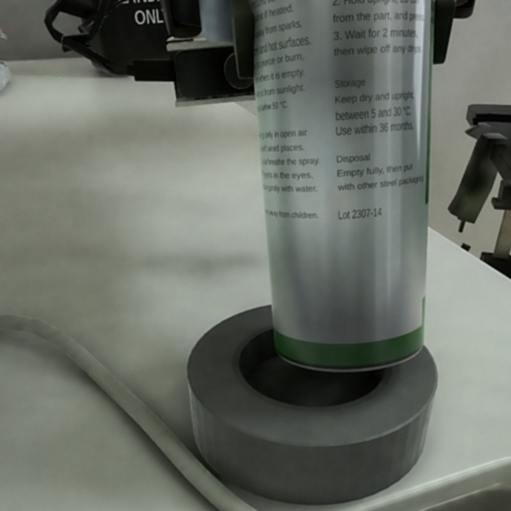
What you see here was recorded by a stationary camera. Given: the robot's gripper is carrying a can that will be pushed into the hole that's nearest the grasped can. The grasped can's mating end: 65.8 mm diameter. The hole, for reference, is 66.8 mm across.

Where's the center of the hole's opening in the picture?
(311,361)
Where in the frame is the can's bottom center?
(348,347)
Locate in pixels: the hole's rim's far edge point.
(316,323)
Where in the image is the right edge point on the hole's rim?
(385,365)
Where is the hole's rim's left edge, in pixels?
(239,356)
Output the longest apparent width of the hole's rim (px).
146 px
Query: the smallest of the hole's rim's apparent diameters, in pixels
83 px
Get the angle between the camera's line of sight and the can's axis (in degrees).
70 degrees
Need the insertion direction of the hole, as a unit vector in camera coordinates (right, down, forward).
[-0.01, 0.79, 0.61]
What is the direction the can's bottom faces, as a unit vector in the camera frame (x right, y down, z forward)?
[0.07, 0.91, 0.41]
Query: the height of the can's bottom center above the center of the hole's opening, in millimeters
8.6 mm
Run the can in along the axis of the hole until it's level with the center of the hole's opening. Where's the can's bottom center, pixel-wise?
(346,362)
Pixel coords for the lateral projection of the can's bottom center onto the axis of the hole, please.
(312,345)
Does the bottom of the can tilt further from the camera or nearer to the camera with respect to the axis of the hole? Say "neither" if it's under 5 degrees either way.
Nearer
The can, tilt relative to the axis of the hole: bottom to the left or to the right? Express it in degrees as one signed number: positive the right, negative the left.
6
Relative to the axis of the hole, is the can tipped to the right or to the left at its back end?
Left
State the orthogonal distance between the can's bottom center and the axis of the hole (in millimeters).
16.0 mm
